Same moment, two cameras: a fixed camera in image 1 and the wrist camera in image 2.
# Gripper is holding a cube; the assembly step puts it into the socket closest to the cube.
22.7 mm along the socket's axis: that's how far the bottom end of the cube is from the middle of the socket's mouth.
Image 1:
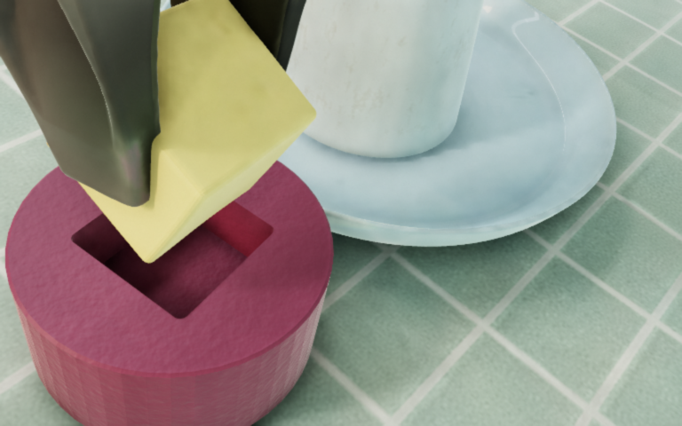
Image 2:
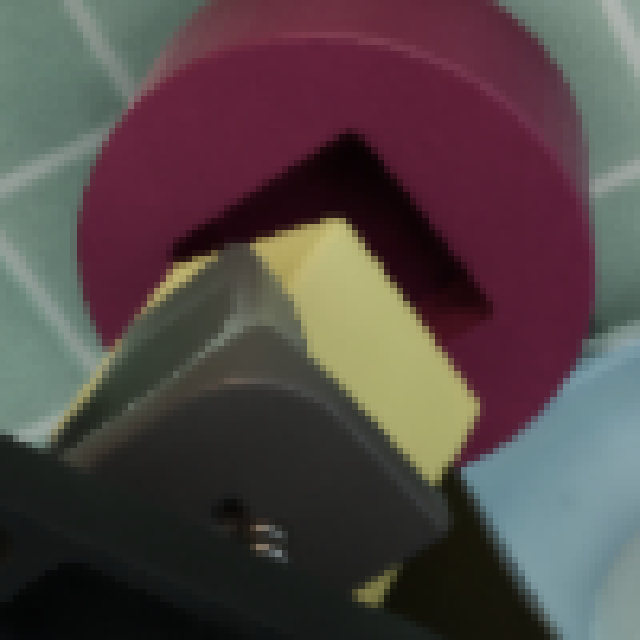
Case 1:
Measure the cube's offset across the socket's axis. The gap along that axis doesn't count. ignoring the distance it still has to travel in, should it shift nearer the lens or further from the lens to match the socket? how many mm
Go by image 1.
nearer the lens, 1.3 mm

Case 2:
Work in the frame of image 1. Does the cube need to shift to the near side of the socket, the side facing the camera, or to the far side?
near

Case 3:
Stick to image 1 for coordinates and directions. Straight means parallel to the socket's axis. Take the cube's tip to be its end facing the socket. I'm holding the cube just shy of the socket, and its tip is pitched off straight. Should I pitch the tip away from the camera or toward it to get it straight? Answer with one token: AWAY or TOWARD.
TOWARD

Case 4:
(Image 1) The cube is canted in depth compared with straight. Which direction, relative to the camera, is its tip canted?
Away from the camera

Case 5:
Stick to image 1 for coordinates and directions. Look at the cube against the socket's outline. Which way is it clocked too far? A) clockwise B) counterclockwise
A

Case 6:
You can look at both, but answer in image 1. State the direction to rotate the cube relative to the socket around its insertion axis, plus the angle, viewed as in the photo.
counterclockwise, 3°

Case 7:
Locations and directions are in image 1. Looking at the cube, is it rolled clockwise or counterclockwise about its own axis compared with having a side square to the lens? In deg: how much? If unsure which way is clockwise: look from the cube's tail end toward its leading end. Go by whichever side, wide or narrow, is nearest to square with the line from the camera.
23° clockwise

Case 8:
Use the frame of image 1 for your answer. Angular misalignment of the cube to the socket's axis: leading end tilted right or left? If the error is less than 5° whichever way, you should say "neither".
Left

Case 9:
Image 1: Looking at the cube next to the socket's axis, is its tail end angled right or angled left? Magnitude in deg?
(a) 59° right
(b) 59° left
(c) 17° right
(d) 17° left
c

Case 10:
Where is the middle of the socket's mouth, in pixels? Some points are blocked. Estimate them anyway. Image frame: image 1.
(178,234)

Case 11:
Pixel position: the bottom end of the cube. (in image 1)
(157,165)

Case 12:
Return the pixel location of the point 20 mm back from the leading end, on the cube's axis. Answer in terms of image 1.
(185,121)

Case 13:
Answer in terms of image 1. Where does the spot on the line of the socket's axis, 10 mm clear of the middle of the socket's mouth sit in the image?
(177,207)

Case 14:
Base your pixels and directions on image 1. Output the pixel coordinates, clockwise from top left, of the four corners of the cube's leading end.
(42,139), (166,77), (256,188), (147,265)

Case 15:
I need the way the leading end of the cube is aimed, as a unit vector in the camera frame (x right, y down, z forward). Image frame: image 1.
[-0.49, 0.39, 0.78]

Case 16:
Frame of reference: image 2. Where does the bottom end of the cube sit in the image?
(324,337)

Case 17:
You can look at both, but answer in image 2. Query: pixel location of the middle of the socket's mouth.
(331,280)

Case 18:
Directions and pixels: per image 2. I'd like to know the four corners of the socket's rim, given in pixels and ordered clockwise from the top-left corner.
(163,249), (354,125), (500,311), (310,419)

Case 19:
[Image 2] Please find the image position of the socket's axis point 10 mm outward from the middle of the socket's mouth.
(322,314)

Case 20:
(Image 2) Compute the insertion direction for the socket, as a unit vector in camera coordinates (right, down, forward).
[0.12, -0.47, 0.88]

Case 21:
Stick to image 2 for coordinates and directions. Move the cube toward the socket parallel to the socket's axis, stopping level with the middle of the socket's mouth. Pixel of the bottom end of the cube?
(343,257)

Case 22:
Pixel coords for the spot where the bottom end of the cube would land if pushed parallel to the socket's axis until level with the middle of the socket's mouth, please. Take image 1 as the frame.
(159,230)
